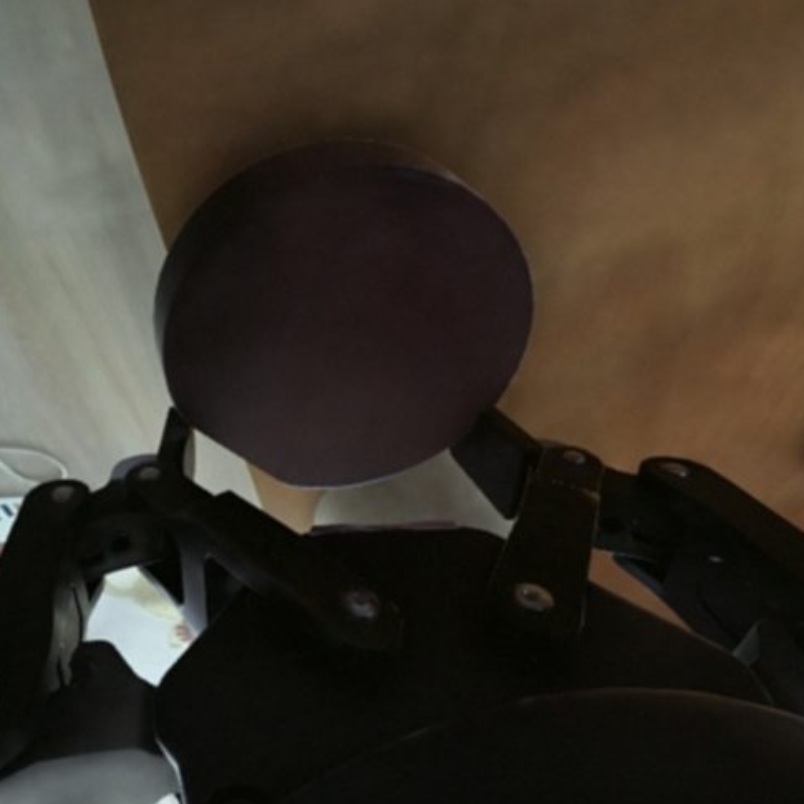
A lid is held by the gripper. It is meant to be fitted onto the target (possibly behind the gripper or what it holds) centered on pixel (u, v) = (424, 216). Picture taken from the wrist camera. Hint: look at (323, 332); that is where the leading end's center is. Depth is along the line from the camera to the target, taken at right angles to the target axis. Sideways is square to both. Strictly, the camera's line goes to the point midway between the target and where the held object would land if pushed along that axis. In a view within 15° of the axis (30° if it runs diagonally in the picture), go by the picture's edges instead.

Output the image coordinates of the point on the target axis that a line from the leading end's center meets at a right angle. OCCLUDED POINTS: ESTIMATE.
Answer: (445, 237)
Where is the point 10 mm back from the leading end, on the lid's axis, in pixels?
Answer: (330, 353)
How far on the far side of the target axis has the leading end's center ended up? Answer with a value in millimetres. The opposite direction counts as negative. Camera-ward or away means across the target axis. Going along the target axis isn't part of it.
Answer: 5
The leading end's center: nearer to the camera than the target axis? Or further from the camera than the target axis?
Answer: further
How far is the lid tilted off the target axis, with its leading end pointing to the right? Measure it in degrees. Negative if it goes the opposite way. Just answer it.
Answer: 1
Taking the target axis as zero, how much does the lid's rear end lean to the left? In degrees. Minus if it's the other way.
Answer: 1
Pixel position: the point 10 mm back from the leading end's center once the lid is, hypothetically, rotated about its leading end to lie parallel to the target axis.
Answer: (330, 352)
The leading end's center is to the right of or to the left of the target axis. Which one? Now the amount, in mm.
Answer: 38 mm left
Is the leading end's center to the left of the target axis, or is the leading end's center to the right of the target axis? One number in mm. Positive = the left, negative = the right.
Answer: 38
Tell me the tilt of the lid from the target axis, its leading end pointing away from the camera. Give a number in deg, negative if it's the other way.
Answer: -2
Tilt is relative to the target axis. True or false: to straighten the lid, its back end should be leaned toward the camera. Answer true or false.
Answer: true
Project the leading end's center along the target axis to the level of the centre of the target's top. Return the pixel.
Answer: (314, 306)
